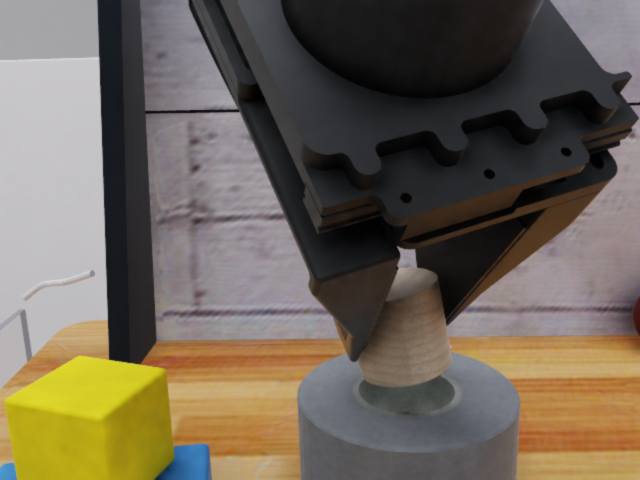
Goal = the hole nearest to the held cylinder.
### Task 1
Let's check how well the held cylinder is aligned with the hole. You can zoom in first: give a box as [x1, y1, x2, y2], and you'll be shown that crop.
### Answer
[300, 270, 510, 480]
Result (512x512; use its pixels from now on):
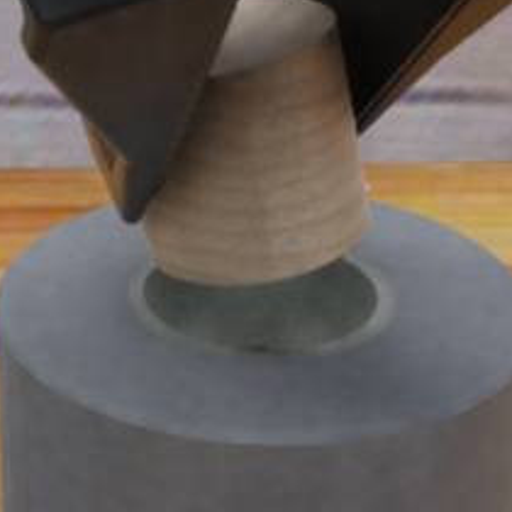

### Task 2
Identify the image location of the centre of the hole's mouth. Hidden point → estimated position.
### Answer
(259, 291)

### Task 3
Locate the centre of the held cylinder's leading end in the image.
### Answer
(258, 231)

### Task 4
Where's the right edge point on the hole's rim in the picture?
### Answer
(377, 295)

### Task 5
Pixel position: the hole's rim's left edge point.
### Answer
(142, 287)

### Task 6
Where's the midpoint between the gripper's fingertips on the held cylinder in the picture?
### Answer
(213, 148)

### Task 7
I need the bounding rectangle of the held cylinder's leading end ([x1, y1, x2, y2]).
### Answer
[148, 181, 370, 287]

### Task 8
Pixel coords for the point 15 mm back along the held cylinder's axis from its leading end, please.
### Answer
(238, 130)

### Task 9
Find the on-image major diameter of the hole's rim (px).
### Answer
235

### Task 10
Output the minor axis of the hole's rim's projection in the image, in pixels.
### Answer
109

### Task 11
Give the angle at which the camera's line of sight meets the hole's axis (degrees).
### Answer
63

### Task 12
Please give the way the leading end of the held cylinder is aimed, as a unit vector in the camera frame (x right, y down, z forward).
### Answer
[0.21, 0.95, 0.24]

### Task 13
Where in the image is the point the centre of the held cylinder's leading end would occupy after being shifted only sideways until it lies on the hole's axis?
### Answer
(259, 230)

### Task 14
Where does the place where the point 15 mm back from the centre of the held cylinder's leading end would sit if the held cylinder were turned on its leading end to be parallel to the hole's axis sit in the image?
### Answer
(258, 128)

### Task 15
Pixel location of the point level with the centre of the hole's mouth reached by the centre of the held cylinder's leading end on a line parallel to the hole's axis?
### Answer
(258, 292)

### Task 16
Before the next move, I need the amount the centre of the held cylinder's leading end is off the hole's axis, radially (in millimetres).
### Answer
0.4
